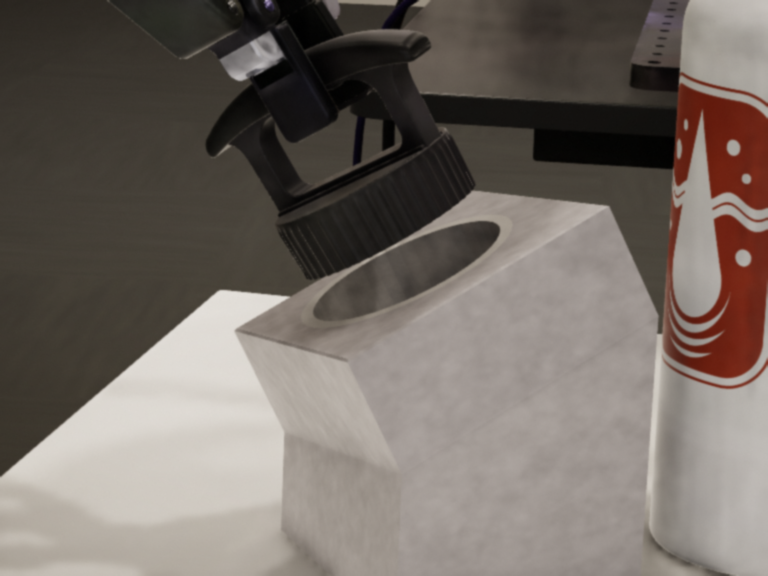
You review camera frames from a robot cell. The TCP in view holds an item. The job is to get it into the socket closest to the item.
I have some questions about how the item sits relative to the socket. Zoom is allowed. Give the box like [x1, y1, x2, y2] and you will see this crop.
[240, 30, 600, 390]
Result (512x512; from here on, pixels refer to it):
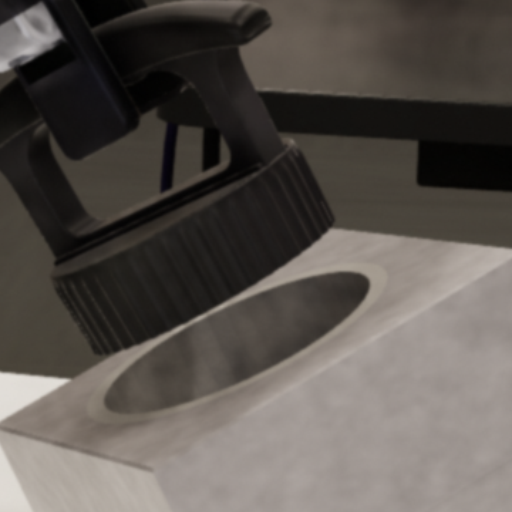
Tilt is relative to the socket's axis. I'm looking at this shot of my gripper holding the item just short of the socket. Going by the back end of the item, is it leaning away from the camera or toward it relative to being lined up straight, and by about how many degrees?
Away from the camera, 6.0°
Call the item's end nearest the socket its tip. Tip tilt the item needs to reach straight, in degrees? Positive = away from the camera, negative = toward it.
+6.0°
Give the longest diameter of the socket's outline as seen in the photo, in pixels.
291
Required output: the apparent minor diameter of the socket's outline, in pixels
74
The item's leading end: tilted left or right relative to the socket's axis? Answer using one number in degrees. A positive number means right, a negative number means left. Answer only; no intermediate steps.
4.0
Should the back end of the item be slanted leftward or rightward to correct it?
It should be slanted rightward.
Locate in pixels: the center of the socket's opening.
(236, 341)
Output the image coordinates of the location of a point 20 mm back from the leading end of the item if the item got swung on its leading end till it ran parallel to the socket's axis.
(180, 214)
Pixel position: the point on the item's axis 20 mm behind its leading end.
(174, 215)
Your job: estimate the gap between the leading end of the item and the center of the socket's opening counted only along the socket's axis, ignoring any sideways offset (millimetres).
15.3
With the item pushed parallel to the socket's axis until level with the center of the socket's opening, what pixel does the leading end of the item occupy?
(240, 340)
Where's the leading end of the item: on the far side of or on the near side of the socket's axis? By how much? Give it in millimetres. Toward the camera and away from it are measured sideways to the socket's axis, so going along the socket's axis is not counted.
0.6 mm to the near side
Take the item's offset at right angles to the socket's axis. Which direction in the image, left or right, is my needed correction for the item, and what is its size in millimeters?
Left, 1.1 mm
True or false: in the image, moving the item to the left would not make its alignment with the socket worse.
True
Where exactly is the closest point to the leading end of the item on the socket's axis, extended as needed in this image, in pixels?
(210, 287)
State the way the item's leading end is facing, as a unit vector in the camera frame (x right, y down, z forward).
[0.49, 0.86, 0.15]
